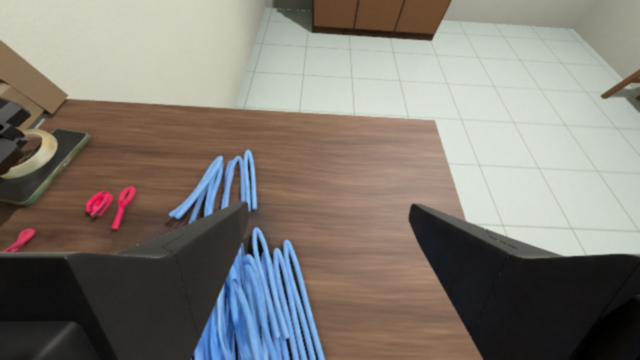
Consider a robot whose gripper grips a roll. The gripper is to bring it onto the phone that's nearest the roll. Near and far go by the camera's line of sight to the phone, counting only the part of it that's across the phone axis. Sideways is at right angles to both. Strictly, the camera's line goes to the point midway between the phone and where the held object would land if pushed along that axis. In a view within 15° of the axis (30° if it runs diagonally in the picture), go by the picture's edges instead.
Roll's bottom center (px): (26, 154)
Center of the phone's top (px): (41, 162)
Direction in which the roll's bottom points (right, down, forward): [-0.03, 0.46, 0.89]
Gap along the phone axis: 21 mm
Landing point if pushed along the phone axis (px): (39, 160)

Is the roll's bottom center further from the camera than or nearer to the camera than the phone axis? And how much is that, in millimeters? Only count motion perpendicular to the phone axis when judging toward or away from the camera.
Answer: Hard to tell from this view: probably between 2 mm nearer and 9 mm further. I'd look again from closer, or from another side.
